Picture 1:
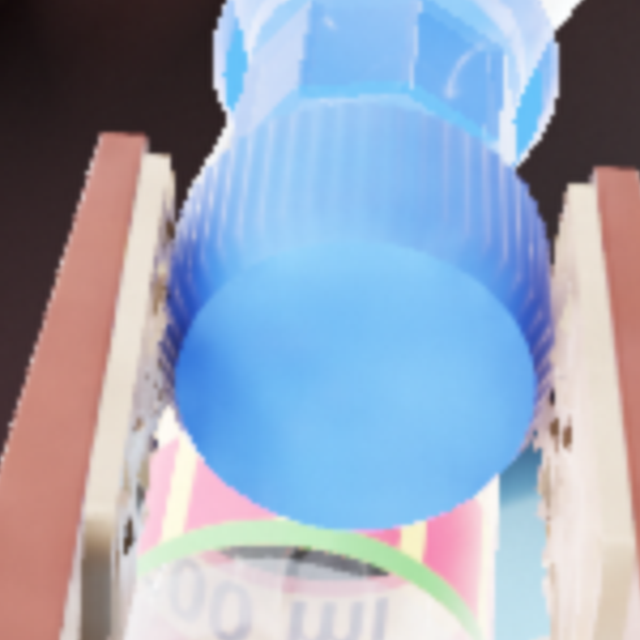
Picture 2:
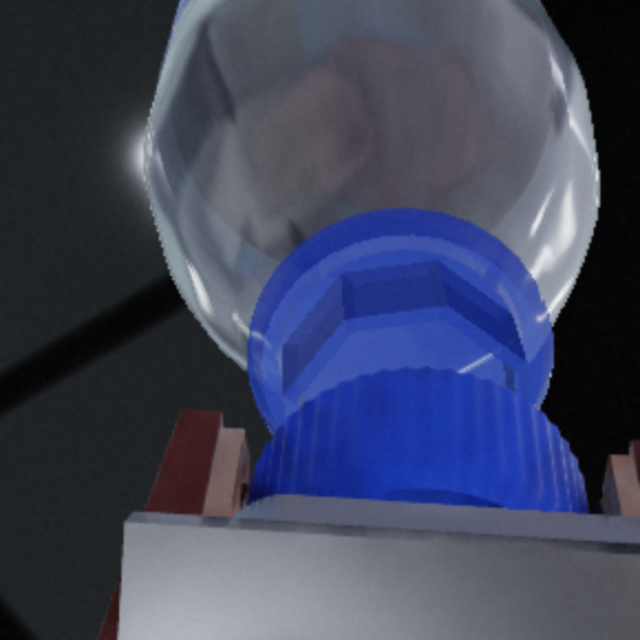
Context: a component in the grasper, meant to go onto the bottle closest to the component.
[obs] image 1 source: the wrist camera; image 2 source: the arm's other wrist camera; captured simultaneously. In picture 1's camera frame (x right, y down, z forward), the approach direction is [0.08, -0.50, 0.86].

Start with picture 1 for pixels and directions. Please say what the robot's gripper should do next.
Swing the component's rear end 3 degrees to the left and 7 degrees away from the viewer, pivoting on its leading end. Move the component 3.0 mm away from the viewer. Then guide it straight on.
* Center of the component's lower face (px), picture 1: (360, 260)
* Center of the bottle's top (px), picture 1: (370, 190)
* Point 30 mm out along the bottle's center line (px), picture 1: (338, 456)
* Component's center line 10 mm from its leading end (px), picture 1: (357, 339)
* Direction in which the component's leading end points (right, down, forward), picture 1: [0.02, -0.40, 0.92]
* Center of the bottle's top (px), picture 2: (411, 424)
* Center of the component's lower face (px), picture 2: (417, 512)
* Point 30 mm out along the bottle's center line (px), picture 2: (435, 587)
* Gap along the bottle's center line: 12.0 mm
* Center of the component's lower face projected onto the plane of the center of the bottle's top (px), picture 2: (409, 453)
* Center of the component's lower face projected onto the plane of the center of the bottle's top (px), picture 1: (372, 162)
